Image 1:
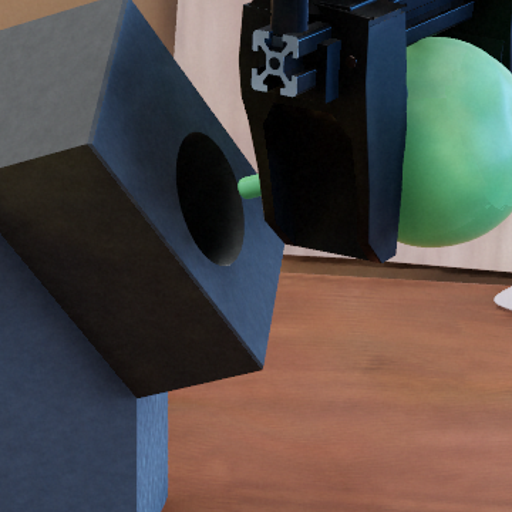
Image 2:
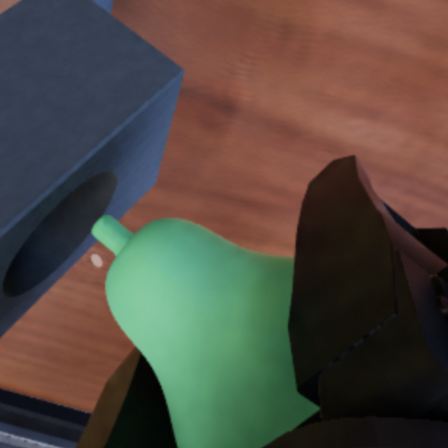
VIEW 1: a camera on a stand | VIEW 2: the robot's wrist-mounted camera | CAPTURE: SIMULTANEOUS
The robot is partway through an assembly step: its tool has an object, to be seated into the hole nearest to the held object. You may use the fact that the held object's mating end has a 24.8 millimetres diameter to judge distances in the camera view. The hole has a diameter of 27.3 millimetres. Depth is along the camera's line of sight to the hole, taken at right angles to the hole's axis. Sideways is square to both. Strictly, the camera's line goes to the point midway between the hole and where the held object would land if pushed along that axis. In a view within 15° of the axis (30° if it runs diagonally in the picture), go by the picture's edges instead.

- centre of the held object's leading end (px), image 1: (241, 189)
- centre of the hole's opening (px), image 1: (210, 198)
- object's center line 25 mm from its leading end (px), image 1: (352, 161)
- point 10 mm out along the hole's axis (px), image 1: (254, 187)
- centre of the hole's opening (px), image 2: (63, 234)
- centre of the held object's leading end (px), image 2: (98, 222)
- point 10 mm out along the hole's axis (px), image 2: (106, 271)
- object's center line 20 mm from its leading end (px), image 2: (189, 298)
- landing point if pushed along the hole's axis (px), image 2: (80, 207)
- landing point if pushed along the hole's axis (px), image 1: (223, 194)
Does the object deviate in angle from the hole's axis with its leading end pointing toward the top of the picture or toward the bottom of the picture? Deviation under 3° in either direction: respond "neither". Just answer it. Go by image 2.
neither
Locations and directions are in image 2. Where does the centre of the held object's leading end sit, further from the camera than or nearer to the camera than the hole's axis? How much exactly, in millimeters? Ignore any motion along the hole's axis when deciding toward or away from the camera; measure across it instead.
3.2 mm nearer
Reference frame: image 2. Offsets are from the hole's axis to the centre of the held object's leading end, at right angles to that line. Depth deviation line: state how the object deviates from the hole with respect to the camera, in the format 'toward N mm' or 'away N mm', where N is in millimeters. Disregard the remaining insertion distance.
toward 3.2 mm
